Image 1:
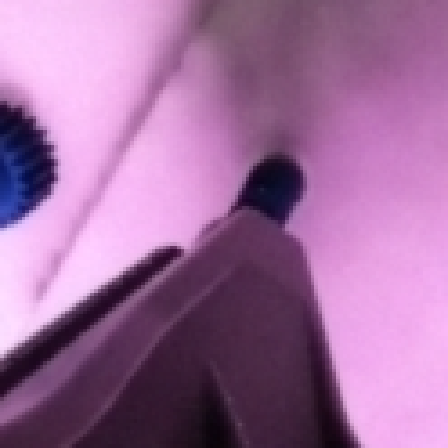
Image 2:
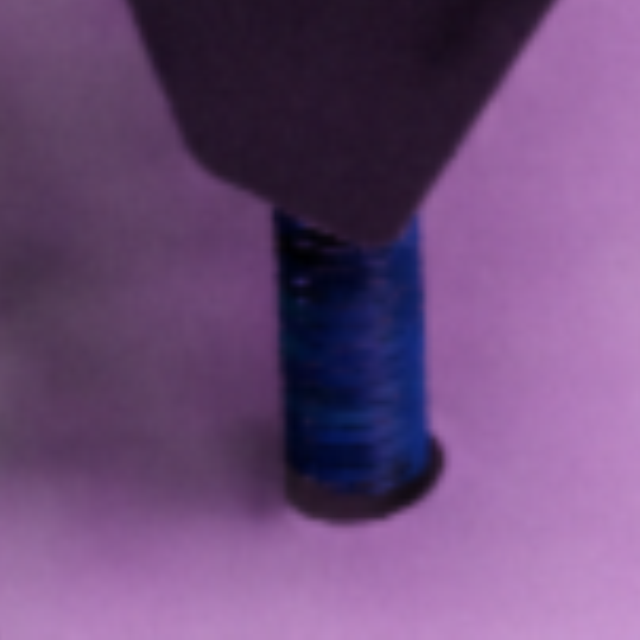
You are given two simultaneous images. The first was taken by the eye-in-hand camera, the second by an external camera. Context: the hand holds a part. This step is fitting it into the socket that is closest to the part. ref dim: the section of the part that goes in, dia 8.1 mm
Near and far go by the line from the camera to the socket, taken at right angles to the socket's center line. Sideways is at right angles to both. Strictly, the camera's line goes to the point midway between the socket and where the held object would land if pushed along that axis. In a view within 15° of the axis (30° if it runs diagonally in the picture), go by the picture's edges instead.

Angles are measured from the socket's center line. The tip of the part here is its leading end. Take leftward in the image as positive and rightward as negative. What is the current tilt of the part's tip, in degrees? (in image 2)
8.8°
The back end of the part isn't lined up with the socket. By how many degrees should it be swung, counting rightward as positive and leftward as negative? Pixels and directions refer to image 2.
-8.8°
